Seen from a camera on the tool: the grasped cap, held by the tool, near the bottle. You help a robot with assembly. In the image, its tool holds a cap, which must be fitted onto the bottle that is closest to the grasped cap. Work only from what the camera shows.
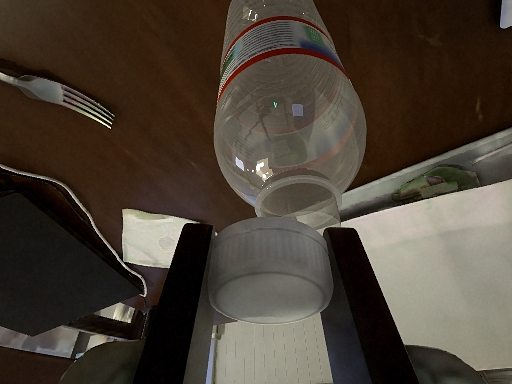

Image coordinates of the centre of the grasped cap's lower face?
(268, 254)
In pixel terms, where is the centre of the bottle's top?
(302, 234)
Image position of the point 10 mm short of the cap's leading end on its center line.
(269, 293)
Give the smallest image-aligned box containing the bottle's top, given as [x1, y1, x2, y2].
[263, 211, 341, 253]
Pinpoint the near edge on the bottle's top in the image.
(301, 211)
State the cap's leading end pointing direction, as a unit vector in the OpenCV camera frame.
[0.02, -0.68, 0.73]
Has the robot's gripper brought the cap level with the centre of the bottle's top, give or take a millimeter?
No
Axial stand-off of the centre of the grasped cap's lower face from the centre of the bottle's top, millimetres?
13.9 mm
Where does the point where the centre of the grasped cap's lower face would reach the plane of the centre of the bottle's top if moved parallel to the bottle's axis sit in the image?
(266, 209)
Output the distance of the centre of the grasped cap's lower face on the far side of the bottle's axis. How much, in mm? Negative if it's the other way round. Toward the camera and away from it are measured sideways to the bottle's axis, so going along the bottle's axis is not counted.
-14.8
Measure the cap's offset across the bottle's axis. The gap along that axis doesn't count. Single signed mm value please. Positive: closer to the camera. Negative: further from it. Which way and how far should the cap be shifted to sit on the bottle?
-14.8
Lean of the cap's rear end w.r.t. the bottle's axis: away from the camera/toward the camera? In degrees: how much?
Toward, 6.4 degrees
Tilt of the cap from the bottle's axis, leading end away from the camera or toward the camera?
Away
